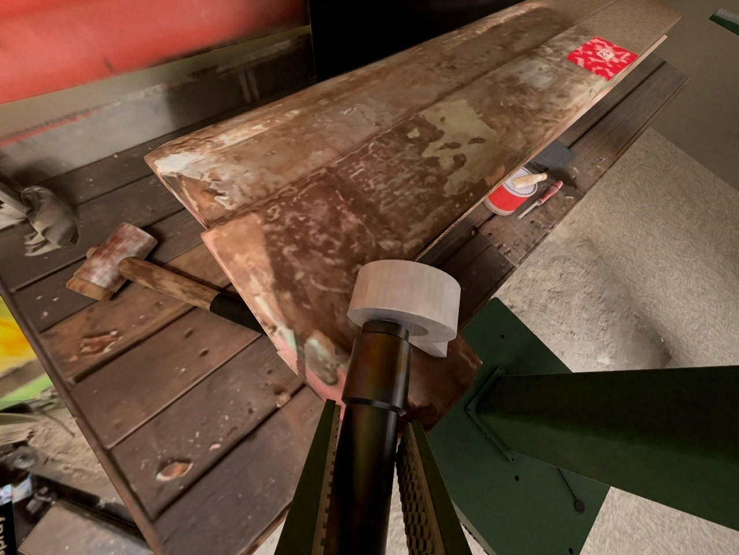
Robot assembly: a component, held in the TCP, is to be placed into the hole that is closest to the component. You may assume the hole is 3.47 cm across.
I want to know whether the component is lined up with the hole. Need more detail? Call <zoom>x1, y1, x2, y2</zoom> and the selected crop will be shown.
<zoom>200, 155, 600, 555</zoom>
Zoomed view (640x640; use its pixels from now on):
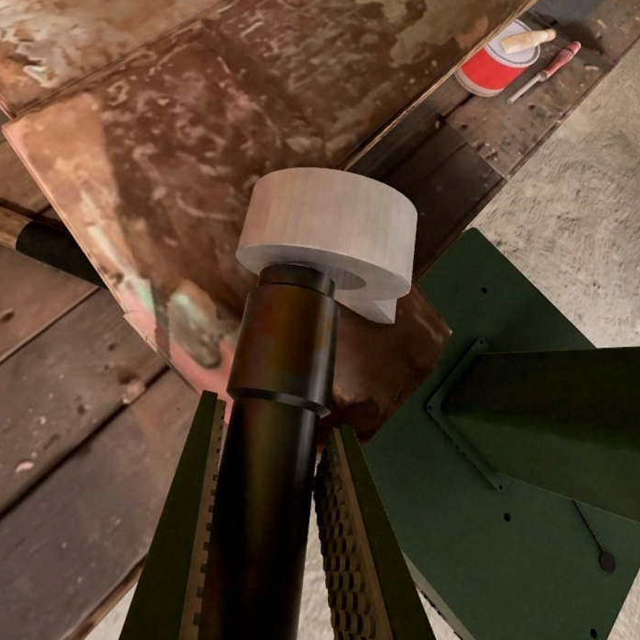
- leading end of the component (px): [297, 277]
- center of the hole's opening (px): [319, 276]
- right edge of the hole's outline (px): [365, 286]
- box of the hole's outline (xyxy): [275, 260, 365, 290]
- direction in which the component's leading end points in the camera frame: [0.18, -0.80, 0.57]
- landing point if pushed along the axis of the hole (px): [298, 271]
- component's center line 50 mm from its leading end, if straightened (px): [268, 422]

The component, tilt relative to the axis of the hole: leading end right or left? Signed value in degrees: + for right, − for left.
-2

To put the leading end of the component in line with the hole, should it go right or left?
right

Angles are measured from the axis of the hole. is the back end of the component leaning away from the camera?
no

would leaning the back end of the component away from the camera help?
yes
